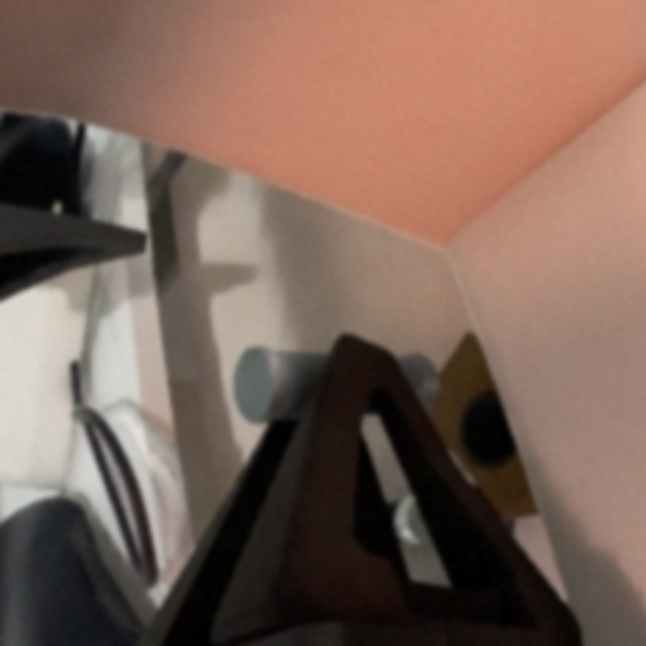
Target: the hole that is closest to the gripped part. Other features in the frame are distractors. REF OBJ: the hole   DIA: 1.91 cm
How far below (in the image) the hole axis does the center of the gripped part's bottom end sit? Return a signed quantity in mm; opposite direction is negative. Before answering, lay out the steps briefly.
Leading end at (416, 384), hole at (489, 429)
Gap along the axis ≈ 31.0 mm
Pushed straight in, it lands at (487, 393)
Its miss has a component of 36.2 px up in the image
Scale that way ≈ 3.42 px/mm
Offset = 36.2 / 3.42 = 10.6 mm
Answer: -10.6
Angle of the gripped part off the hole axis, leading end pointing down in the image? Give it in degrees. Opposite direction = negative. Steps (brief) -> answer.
Leading end at (416, 384)
50 mm back along its center line: (252, 384)
If it were straight, that would be at (252, 365)
The difference has a component of 19.7 px down in the image
At about 4.77 px/mm, that's 19.7 / 4.77 = 4.1 mm
Its tail end leans asin(4.1 / 50) = 5° that way, so its leading end points up in the image
Answer: -5
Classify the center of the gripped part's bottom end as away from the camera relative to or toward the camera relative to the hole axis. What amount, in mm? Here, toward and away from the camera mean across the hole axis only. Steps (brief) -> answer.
Leading end at (416, 384), hole at (489, 429)
Gap along the axis ≈ 31.0 mm
Pushed straight in, it lands at (487, 393)
Its miss has a component of 5.3 px away from the camera
Scale that way ≈ 2.72 px/mm
Offset = 5.3 / 2.72 = 1.9 mm
Answer: Away, 1.9 mm
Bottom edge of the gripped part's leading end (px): (415, 417)
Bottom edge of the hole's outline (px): (486, 462)
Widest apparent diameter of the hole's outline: 66 px
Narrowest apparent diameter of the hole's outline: 52 px
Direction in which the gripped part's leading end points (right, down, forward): [0.76, 0.01, 0.65]
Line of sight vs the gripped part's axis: 43 degrees
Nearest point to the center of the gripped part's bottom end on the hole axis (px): (417, 426)
